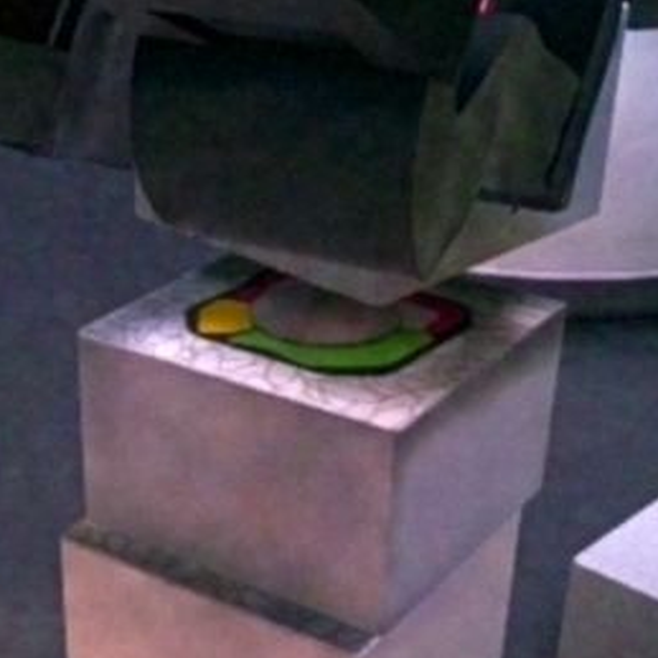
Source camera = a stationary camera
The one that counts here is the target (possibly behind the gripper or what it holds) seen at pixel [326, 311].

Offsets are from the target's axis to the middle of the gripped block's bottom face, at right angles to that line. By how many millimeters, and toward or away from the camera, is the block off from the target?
18 mm away from the camera.
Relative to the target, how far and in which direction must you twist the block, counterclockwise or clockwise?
Twist it 11° counterclockwise.
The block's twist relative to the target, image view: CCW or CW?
CW
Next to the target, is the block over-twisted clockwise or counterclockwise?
clockwise
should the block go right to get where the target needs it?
no
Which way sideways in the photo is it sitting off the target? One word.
right
